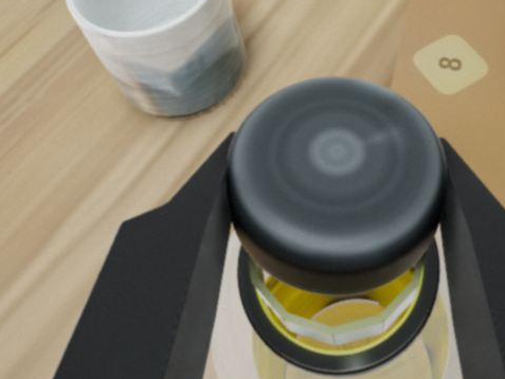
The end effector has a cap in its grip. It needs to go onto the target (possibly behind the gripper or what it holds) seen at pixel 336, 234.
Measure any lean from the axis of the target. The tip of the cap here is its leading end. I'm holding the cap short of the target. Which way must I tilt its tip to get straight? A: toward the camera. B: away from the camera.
B
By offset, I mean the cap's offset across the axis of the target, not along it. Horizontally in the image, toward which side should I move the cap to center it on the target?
The left.
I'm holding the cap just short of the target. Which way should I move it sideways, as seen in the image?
Left.
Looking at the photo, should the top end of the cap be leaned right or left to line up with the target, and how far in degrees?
Left, 5°
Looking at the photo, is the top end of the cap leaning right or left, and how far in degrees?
Right, 5°
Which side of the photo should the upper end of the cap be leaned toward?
The left.
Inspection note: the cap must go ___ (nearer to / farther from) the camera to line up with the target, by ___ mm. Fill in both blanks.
Nearer to, 8 mm
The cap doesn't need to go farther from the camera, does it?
No, it doesn't.
